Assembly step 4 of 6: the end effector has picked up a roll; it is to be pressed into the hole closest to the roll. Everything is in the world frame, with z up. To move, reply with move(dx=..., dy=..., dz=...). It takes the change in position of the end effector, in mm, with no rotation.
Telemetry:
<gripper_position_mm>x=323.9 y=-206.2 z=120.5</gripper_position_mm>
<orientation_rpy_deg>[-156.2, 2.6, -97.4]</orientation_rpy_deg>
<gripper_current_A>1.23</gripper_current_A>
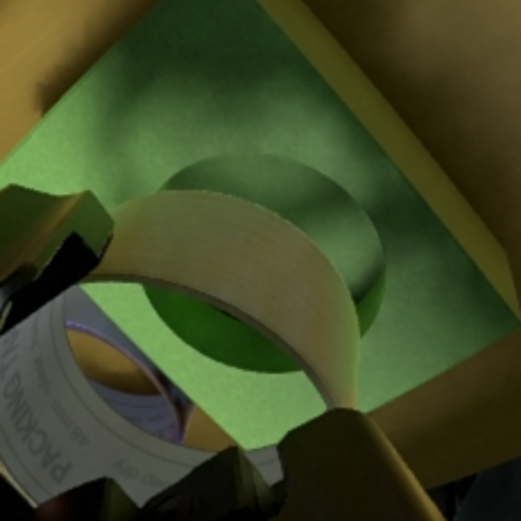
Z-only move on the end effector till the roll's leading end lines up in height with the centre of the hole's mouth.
move(dx=0.0, dy=0.0, dz=-47.6)
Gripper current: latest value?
1.23 A
